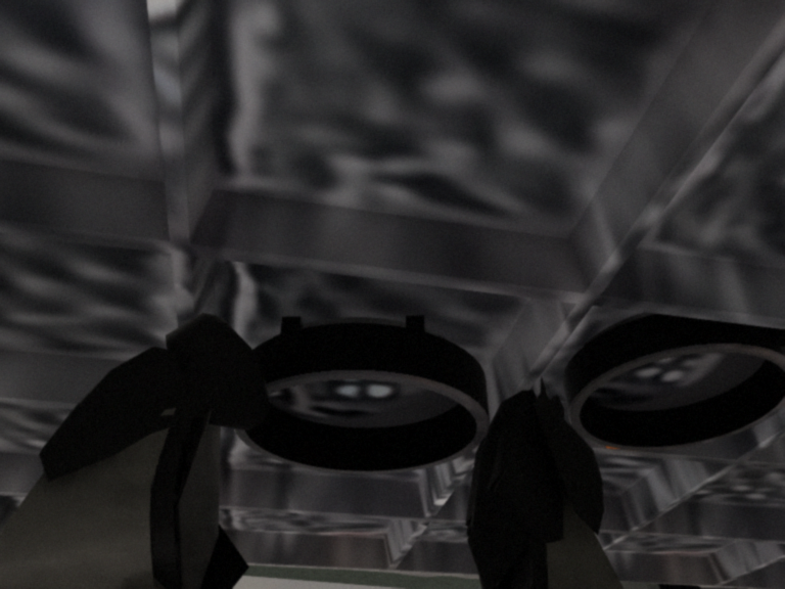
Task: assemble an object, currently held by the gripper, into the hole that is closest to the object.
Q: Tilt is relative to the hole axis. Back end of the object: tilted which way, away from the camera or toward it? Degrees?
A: Away from the camera, 3°
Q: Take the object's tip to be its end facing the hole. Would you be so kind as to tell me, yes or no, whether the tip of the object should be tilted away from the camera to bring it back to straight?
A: Yes
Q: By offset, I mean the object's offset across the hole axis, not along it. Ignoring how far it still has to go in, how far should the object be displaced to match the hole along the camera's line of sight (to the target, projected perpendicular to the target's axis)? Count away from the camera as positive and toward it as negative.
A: +2.7 mm
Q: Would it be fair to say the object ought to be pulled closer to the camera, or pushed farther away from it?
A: pushed
